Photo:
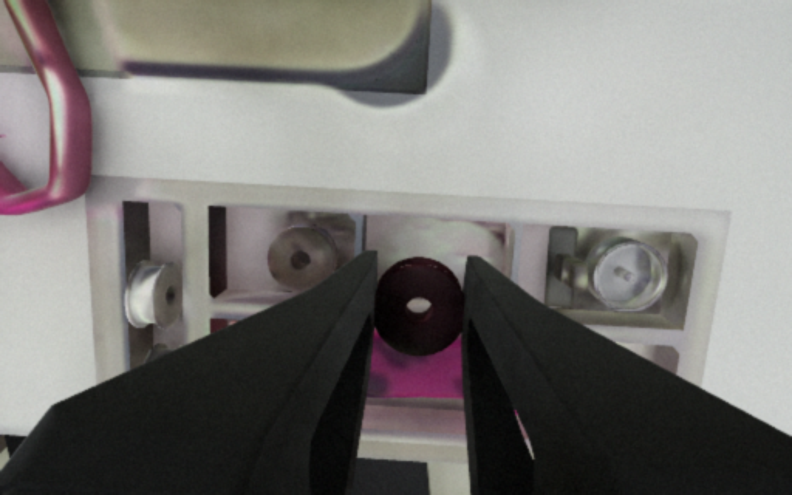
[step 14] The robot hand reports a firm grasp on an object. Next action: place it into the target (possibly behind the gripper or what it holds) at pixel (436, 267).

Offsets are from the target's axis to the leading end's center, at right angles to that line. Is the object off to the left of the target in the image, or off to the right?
It's off to the left.
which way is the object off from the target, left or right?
left
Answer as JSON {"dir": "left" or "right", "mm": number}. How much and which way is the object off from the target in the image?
{"dir": "left", "mm": 5.6}
